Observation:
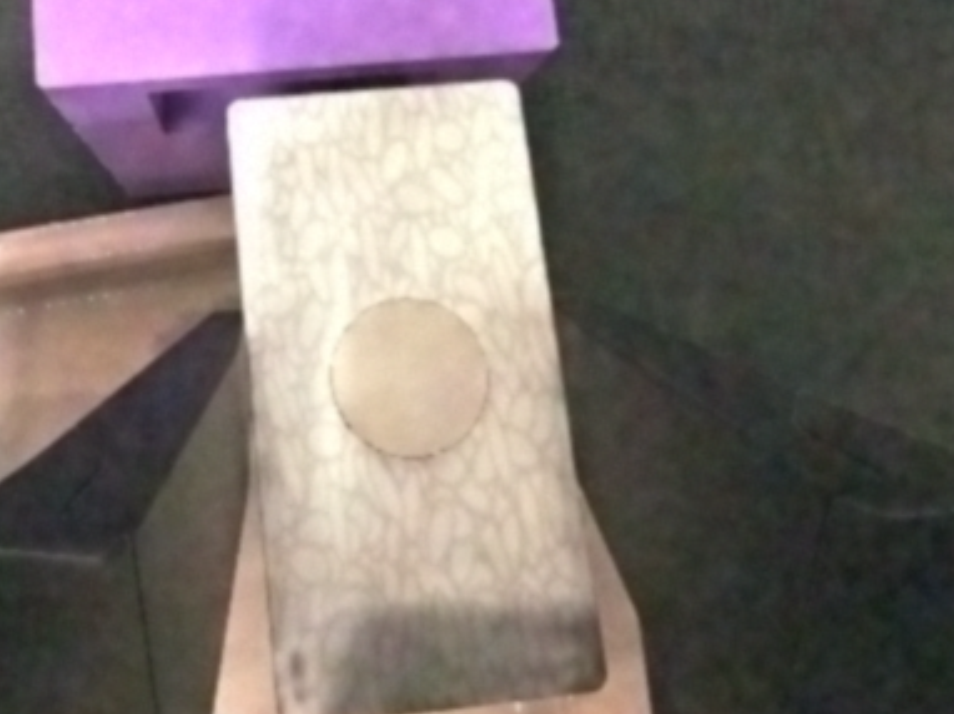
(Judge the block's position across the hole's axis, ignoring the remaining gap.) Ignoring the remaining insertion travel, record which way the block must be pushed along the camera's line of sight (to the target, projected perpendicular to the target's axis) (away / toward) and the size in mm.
Away, 2.7 mm

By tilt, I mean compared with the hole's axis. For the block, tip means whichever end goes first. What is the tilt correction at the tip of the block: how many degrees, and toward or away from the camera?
3° toward the camera

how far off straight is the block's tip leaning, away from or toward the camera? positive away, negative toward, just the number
+3°

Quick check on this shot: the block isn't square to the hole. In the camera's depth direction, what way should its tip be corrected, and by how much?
Toward the camera, 3°

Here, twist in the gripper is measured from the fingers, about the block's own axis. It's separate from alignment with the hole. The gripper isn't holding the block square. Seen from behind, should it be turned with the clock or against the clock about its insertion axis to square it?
It should be turned against the clock.

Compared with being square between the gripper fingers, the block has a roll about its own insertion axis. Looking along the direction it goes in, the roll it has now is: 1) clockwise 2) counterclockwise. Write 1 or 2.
1

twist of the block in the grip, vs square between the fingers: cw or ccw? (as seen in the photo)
cw

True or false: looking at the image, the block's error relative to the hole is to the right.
True
